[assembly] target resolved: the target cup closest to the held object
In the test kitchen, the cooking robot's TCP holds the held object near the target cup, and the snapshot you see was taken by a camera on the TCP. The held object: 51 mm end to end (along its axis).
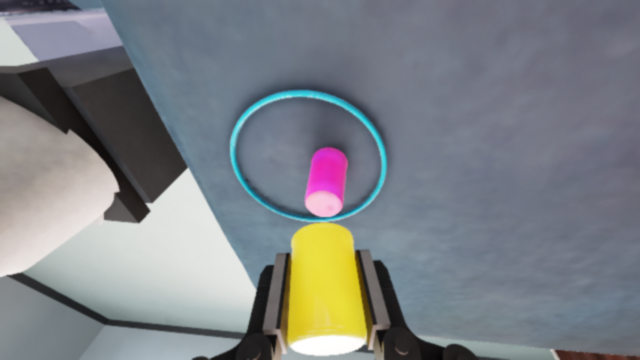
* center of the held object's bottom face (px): (322, 242)
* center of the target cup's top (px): (323, 205)
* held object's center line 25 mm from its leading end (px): (324, 283)
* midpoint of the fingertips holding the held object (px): (323, 271)
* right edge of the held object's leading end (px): (352, 242)
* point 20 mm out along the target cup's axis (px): (320, 227)
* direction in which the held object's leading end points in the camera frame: [-0.04, -0.63, 0.77]
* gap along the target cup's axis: 33 mm
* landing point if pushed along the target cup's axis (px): (327, 203)
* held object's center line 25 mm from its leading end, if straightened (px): (317, 283)
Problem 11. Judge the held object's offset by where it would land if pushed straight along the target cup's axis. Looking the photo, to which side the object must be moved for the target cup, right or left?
Left
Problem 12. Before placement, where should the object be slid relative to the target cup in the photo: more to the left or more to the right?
It should be slid more to the left.
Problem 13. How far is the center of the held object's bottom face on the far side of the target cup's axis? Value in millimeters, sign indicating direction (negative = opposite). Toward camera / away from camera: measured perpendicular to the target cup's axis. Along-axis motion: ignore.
-3
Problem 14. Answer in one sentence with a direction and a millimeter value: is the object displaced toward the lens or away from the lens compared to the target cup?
It is displaced 3 mm toward the lens.
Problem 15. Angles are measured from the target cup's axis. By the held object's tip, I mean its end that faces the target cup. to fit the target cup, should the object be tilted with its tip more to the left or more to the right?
right
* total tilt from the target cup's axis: 9 degrees
